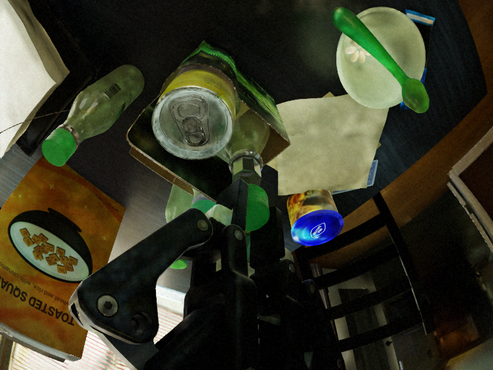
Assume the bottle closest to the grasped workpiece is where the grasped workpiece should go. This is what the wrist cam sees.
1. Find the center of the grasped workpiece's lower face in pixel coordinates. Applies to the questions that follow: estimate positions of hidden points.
(247, 198)
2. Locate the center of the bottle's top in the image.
(246, 180)
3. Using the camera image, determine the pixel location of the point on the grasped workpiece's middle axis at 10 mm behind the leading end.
(248, 208)
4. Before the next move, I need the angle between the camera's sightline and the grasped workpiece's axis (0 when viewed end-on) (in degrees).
37.8°
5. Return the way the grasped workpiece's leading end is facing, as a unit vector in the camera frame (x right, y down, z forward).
[-0.04, -0.56, 0.83]
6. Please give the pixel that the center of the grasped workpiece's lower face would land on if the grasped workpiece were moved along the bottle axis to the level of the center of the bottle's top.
(246, 184)
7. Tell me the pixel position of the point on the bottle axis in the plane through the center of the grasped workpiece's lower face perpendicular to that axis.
(247, 194)
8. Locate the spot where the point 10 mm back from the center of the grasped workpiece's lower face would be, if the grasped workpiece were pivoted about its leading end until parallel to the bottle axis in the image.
(248, 210)
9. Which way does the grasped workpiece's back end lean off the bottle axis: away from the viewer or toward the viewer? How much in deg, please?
toward, 7.8°
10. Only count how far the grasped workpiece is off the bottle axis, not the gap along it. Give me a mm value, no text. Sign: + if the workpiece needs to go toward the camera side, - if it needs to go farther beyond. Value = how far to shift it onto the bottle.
3.7
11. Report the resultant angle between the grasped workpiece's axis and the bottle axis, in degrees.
7.8°
